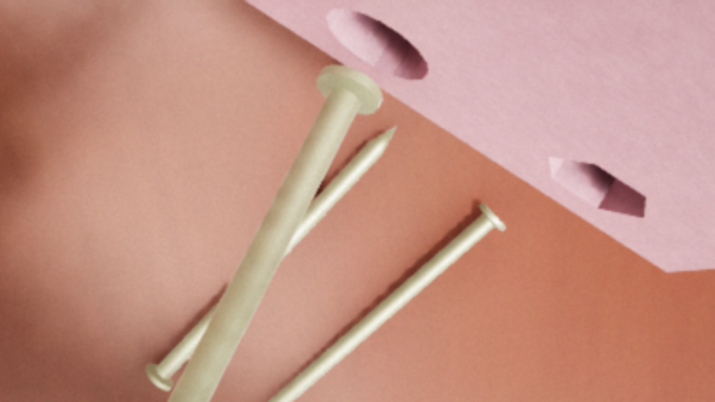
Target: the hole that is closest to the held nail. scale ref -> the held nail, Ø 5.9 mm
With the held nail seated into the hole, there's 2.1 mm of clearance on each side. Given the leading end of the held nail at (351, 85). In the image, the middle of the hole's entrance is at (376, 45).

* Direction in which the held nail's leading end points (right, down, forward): [0.46, -0.87, 0.20]
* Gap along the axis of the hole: 3.6 mm
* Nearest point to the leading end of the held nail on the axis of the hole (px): (354, 80)
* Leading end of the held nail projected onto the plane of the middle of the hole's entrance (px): (372, 51)
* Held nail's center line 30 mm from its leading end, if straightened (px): (169, 375)
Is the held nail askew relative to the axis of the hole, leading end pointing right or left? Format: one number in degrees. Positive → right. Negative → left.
-4
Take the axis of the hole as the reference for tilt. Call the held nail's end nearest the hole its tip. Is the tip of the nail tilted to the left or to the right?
The tip is tilted to the left.
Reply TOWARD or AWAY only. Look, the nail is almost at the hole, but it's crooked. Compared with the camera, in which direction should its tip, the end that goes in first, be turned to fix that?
TOWARD
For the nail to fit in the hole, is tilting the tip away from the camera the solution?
No
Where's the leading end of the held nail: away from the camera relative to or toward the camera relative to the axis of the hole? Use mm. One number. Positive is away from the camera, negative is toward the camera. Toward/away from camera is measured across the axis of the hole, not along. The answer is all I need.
1.9
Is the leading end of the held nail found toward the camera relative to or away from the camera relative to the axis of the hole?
Away
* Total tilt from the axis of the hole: 11°
